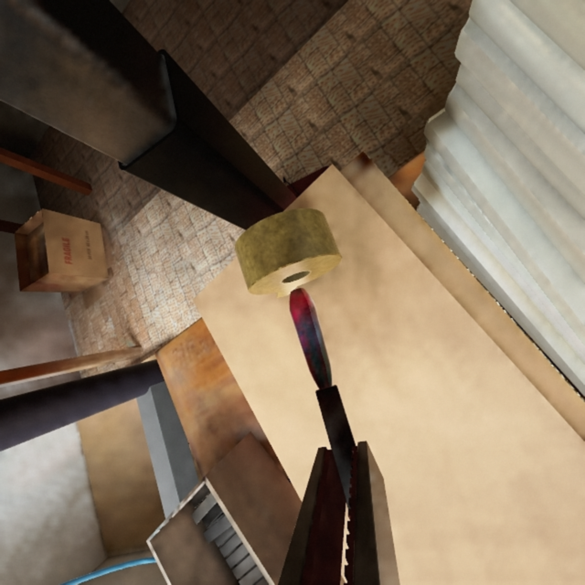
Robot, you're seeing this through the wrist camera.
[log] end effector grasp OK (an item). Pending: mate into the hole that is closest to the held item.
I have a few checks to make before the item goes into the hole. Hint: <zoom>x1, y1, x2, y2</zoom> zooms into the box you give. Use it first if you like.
<zoom>200, 250, 350, 400</zoom>
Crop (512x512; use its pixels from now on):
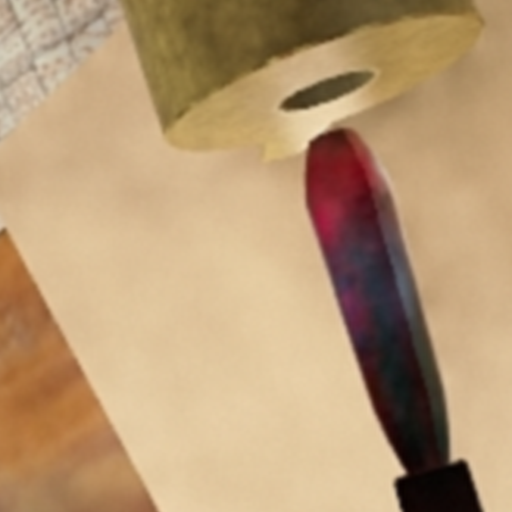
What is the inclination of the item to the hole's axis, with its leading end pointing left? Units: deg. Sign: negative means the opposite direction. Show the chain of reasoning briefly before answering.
Leading end at [331, 139]
50 mm back along its center line: [410, 401]
If it were straight, that would be at [424, 392]
The difference has a component of 15.4 px left
At about 5.64 px/mm, that's 15.4 / 5.64 = 2.7 mm
Its rear end leans asin(2.7 / 50) = 3° that way, so its leading end points right
So: -3
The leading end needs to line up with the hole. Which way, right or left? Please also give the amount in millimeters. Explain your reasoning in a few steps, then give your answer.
Leading end at [331, 139], hole at [326, 91]
Gap along the axis ≈ 9.7 mm
Pushed straight in, it lands at [315, 93]
Its miss has a component of 11.6 px left
Scale that way ≈ 5.08 px/mm
Offset = 11.6 / 5.08 = 2.3 mm
So: Right, 2.3 mm
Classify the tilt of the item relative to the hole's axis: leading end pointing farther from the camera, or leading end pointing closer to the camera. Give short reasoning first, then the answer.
If it were straight, the item would be seen about 80° from end-on
It's seen about 71° from end-on
Its rear end leans 80 - 71 = 9° closer to the camera, so its leading end points farther from the camera
So: Farther
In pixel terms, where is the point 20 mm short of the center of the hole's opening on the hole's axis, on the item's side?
[361, 186]
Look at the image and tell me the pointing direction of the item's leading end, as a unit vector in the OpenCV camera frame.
[-0.26, -0.91, 0.33]
